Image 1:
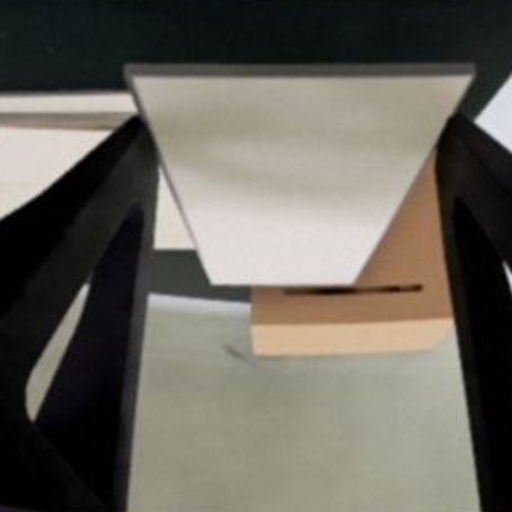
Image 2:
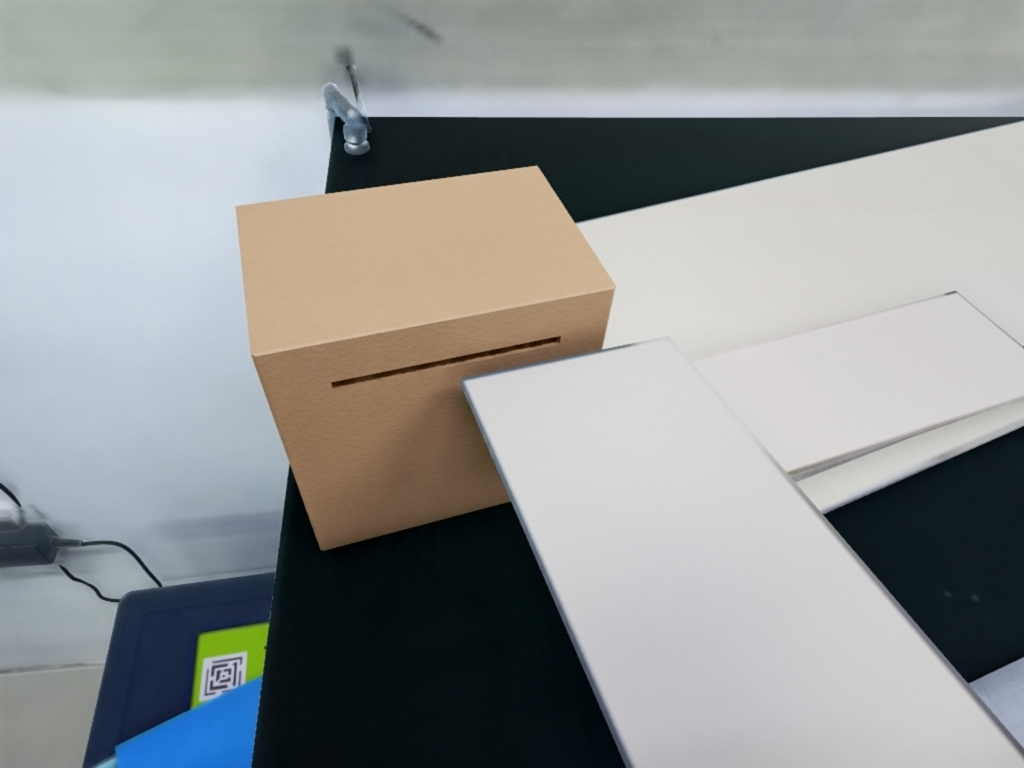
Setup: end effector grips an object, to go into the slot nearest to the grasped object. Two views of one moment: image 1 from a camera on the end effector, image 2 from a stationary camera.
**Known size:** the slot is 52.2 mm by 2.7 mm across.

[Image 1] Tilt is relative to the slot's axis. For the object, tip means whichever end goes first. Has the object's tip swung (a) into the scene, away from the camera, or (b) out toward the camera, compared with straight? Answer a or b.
a
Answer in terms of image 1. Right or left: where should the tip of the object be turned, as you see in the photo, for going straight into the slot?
right
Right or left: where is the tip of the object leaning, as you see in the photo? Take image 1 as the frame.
left
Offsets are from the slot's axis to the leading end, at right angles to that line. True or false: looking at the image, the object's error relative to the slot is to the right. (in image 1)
False
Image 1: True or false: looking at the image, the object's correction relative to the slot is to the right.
True
